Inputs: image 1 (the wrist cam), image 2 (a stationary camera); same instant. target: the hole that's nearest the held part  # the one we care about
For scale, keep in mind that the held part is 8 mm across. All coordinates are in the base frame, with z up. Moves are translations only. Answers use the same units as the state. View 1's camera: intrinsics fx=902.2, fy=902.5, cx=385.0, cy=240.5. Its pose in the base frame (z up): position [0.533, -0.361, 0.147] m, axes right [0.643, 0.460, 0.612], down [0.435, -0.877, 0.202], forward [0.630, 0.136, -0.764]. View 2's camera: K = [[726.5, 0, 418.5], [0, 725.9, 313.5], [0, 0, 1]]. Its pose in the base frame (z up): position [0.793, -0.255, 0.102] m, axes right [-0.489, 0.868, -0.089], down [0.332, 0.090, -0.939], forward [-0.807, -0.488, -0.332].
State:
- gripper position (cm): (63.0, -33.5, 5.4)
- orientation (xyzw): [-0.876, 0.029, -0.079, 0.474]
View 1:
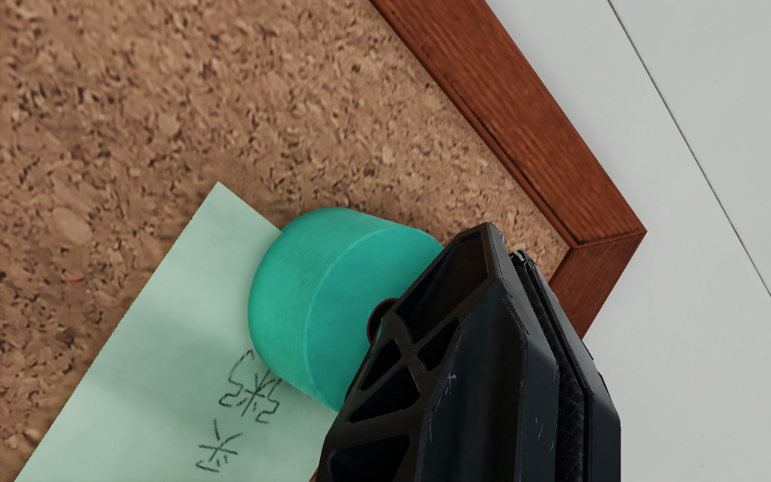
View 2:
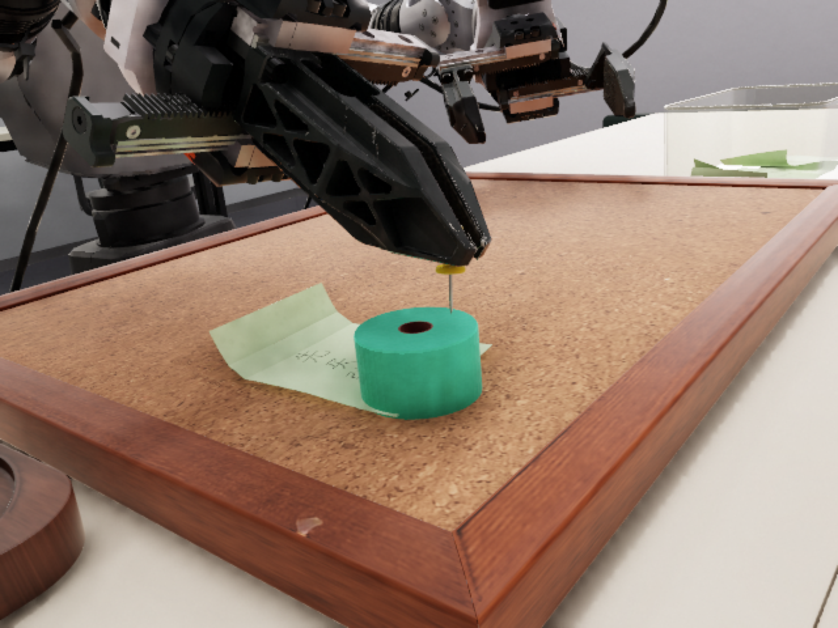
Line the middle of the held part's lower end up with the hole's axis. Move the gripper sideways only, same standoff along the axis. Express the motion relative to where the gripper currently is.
(0.3, -0.9, 0.0)
